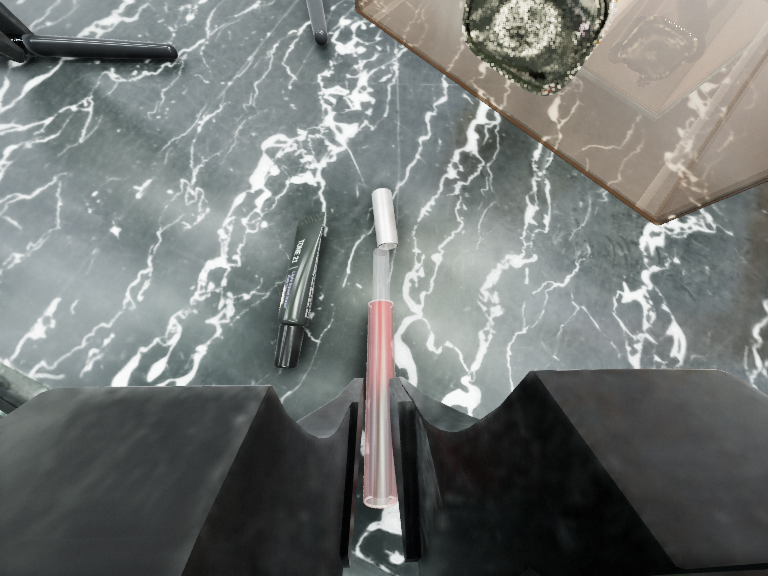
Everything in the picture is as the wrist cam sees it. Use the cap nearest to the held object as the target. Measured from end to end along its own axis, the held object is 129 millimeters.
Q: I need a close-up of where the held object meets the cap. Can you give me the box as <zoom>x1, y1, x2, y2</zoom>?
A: <zoom>330, 200, 430, 300</zoom>
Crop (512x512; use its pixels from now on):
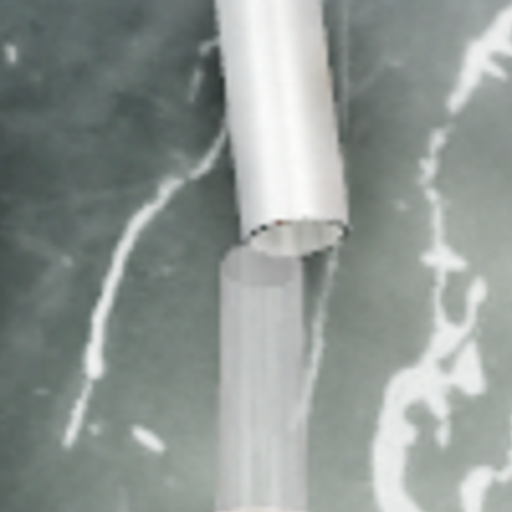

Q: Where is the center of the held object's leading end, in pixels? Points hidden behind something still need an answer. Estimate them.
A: [262, 266]

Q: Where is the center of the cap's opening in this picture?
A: [296, 238]

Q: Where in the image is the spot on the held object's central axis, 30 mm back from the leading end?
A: [261, 479]

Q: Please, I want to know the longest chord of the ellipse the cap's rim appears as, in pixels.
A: 91 px

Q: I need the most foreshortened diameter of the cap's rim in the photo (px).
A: 33 px

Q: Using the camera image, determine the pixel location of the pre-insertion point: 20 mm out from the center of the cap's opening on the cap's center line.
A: [314, 385]

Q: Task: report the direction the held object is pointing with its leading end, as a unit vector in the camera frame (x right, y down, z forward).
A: [0.00, -0.90, 0.43]

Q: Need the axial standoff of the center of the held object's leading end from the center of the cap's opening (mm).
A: 4.0 mm

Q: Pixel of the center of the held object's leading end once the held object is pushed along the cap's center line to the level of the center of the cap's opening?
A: [259, 237]

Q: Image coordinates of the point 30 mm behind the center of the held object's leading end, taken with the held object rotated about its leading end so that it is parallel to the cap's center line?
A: [287, 494]

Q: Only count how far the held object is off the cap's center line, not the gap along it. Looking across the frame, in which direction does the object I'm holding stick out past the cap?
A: To the left.

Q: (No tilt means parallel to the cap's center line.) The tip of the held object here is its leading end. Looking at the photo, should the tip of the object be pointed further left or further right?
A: It should be pointed further left.

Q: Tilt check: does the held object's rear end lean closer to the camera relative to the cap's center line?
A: yes

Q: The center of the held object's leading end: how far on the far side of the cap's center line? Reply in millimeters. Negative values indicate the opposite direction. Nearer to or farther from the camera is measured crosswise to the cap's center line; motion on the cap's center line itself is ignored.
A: -1.9

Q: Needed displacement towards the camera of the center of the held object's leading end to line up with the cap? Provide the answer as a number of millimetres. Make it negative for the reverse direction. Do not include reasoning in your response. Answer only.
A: -1.9
